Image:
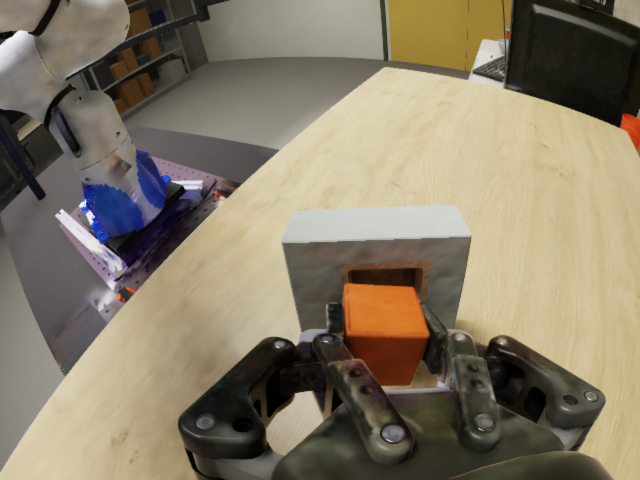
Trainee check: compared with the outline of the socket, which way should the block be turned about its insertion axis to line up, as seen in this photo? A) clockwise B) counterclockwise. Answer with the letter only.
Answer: B

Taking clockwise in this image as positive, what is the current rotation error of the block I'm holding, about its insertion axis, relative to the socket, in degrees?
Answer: +10°

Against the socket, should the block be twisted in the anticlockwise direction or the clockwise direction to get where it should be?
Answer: anticlockwise

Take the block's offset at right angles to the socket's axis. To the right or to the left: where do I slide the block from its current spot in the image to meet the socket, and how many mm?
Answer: To the right, 6.5 mm

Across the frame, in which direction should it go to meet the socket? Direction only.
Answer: right

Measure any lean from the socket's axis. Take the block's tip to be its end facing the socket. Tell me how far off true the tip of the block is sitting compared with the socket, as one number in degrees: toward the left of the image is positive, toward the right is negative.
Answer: 5°

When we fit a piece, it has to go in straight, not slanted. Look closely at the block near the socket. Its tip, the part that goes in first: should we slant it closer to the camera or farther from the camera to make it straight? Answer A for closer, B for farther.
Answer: A
